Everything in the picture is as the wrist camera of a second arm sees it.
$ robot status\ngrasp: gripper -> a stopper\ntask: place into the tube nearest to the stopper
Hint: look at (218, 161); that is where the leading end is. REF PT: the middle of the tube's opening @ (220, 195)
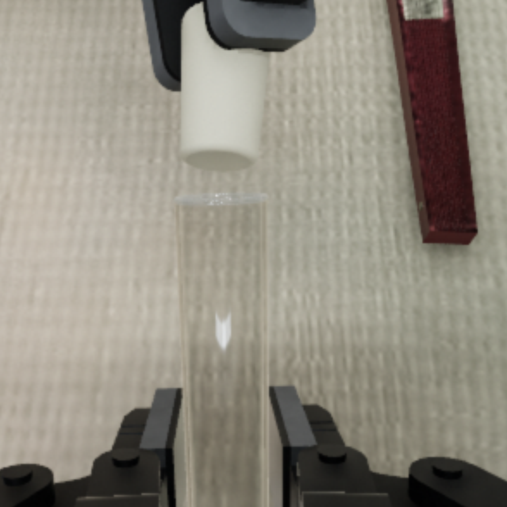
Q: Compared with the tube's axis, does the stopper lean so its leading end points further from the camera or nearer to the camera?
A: Nearer
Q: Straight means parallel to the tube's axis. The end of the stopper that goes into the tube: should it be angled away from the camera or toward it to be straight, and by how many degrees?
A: Away from the camera, 19°
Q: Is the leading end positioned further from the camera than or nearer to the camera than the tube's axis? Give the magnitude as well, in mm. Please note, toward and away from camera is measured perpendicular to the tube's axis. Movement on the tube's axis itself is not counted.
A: Hard to tell from this view: somewhere between 10.0 mm nearer and 14.0 mm further. A closer look or another angle would help.
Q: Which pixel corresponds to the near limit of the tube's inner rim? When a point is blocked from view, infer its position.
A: (220, 198)
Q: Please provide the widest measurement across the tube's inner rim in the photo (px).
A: 82
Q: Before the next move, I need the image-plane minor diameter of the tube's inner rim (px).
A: 6
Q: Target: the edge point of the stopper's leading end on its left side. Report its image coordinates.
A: (179, 159)
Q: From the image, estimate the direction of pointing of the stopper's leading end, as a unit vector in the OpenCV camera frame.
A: [-0.07, 1.00, -0.03]
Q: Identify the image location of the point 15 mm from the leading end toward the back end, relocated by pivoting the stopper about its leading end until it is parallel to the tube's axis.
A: (216, 85)
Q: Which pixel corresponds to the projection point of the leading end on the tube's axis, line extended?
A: (219, 161)
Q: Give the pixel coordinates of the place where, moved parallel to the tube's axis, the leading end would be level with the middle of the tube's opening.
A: (219, 196)
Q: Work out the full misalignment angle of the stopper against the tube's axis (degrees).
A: 19
